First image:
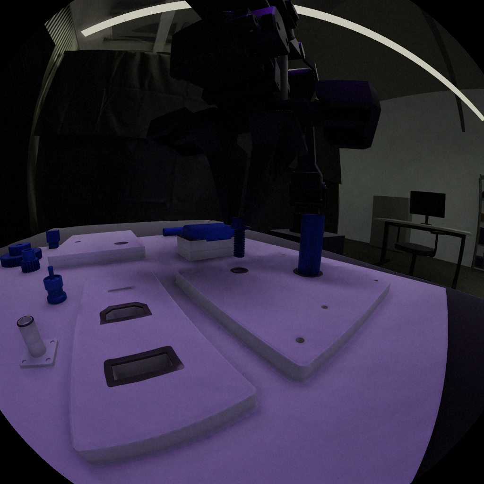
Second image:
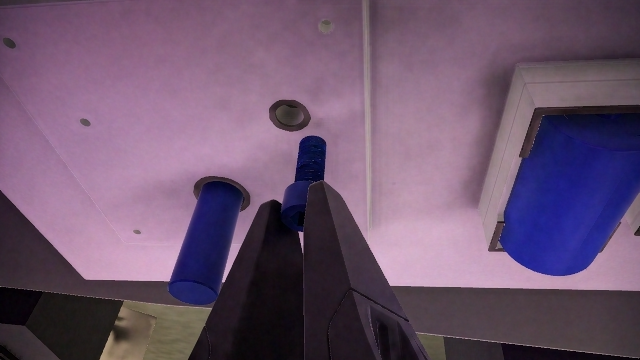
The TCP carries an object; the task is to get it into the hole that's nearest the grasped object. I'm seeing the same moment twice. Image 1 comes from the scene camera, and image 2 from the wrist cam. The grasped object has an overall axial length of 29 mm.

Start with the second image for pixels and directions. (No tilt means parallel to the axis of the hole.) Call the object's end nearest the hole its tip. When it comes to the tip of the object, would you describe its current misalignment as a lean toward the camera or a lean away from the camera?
Toward
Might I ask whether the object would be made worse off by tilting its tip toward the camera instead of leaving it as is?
Yes
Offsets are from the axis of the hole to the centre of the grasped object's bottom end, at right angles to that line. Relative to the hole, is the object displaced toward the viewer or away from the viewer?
Away from the viewer
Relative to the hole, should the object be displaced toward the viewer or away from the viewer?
Toward the viewer
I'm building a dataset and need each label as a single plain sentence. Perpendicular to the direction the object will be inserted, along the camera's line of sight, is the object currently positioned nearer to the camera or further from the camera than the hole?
It is positioned further from the camera.
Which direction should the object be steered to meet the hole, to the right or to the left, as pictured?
It should be steered to the left.
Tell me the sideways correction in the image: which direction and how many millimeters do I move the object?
Left, 8.5 mm
